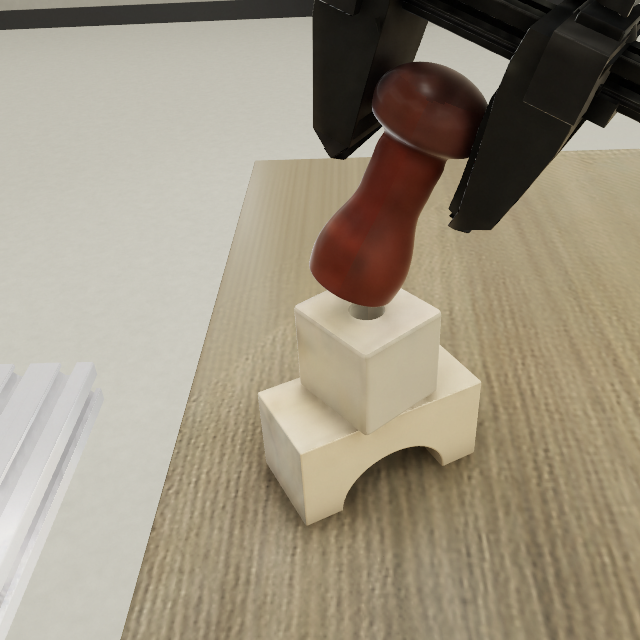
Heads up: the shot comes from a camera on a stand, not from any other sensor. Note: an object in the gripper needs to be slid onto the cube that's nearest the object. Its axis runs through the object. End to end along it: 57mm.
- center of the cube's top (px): [367, 307]
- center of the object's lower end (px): [350, 280]
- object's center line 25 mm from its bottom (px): [390, 197]
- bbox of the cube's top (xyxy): [291, 268, 445, 355]
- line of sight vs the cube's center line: 56.1°
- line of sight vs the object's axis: 63.4°
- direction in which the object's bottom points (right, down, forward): [-0.37, 0.78, 0.51]
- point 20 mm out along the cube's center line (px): [366, 243]
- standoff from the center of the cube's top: 11 mm
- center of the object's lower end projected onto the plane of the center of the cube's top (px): [351, 315]
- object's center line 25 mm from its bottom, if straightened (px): [348, 191]
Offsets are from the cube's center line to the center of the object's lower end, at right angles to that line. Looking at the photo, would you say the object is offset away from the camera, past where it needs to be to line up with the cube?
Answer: No
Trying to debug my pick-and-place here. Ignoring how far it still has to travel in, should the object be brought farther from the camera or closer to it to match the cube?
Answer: Farther
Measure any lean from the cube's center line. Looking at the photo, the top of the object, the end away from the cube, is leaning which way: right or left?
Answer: right
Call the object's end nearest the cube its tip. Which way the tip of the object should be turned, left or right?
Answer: It should be turned to the right.
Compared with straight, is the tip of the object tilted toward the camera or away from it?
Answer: The tip is tilted 2.7° toward the camera.
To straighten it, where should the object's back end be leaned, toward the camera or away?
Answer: It should be leaned toward the camera.
